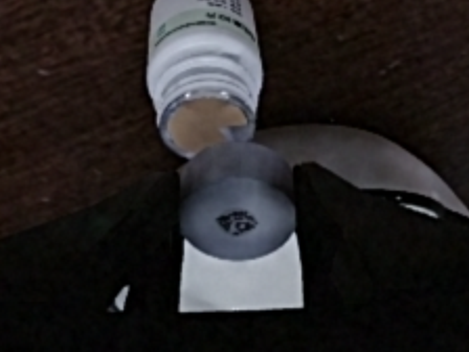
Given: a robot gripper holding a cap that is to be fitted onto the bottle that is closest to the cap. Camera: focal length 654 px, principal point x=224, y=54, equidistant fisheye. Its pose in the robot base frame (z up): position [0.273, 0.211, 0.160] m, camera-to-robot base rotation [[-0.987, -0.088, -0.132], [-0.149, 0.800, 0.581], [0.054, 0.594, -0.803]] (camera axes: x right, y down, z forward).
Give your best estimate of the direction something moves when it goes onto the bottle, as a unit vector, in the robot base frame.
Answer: [0.00, 0.00, -1.00]
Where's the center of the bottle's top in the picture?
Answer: x=207, y=128
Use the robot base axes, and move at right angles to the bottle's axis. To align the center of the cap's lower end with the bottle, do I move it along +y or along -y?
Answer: -y
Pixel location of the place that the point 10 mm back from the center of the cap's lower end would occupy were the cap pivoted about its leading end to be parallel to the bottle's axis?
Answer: x=240, y=220
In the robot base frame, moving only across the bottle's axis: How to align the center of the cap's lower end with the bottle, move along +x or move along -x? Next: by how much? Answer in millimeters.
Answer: +x, 7 mm
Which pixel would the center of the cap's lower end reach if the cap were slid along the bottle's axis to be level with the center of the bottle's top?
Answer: x=233, y=144
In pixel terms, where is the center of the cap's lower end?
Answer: x=237, y=185
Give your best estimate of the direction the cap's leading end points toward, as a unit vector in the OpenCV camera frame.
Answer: [0.02, -0.50, 0.87]
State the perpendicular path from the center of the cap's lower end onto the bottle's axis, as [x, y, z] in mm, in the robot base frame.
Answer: [6.9, -4.5, 0.0]
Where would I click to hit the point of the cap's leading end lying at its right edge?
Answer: x=295, y=183
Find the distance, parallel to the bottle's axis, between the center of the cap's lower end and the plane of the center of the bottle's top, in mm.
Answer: 13 mm
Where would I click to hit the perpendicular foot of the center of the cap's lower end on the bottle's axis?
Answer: x=209, y=170
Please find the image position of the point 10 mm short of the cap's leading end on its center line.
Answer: x=237, y=216
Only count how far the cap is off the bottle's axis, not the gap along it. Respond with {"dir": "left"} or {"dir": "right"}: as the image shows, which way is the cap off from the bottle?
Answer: {"dir": "right"}
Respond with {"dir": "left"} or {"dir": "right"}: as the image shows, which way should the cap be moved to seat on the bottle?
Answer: {"dir": "left"}
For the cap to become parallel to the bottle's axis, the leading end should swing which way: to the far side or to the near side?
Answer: near side
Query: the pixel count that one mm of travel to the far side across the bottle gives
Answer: 3.2
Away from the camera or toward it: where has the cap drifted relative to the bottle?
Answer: Away from it
